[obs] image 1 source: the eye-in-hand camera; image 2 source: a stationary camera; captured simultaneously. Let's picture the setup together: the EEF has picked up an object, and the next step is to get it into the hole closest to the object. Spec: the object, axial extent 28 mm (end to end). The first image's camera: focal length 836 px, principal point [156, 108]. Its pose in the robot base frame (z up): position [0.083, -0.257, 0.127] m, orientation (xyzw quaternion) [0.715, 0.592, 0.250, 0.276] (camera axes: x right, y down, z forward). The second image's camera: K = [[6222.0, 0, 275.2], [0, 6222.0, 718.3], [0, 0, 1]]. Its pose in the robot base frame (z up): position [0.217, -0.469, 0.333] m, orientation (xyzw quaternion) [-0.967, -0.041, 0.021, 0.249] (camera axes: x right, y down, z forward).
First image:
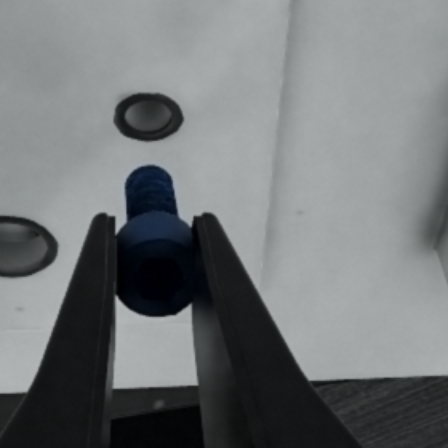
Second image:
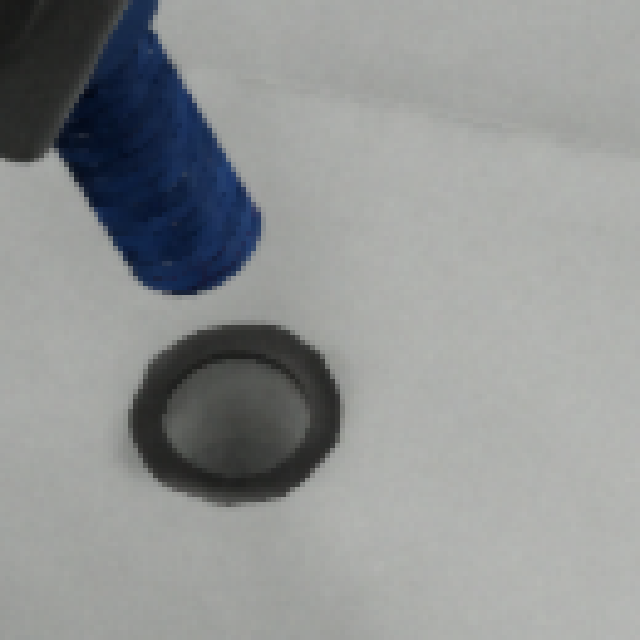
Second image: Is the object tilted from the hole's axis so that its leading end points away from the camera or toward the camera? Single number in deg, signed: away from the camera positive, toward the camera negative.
-8

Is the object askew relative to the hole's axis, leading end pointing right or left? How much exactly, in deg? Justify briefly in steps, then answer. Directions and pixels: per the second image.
Leading end at [197, 244]
10 mm back along its center line: [126, 138]
If it were straight, that would be at [191, 146]
The difference has a component of 65.7 px left
At about 17.77 px/mm, that's 65.7 / 17.77 = 3.7 mm
Its back end leans asin(3.7 / 10) = 22° that way, so its leading end points right
So: 22 deg right

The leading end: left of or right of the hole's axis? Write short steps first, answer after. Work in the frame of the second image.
Leading end at [197, 244], hole at [236, 413]
Gap along the axis ≈ 18.2 mm
Pushed straight in, it lands at [206, 411]
Its miss has a component of 29.6 px left
Scale that way ≈ 16.63 px/mm
Offset = 29.6 / 16.63 = 1.8 mm
So: Left
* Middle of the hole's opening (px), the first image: [148, 117]
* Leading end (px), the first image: [148, 185]
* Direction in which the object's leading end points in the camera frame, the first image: [-0.03, -0.35, 0.94]
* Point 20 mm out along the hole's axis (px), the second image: [227, 229]
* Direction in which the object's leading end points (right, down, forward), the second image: [0.39, 0.54, 0.75]
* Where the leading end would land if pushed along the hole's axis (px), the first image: [146, 111]

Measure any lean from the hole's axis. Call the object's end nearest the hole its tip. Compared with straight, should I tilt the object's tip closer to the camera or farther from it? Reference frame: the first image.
Closer to the camera.

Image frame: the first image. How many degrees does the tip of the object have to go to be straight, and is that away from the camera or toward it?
23°, toward the camera

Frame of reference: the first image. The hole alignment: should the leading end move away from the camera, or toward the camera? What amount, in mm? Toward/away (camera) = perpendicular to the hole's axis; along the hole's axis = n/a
1.8 mm away

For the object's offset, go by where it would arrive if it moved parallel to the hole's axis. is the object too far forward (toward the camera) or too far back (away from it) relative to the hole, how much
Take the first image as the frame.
too far forward, 1.8 mm
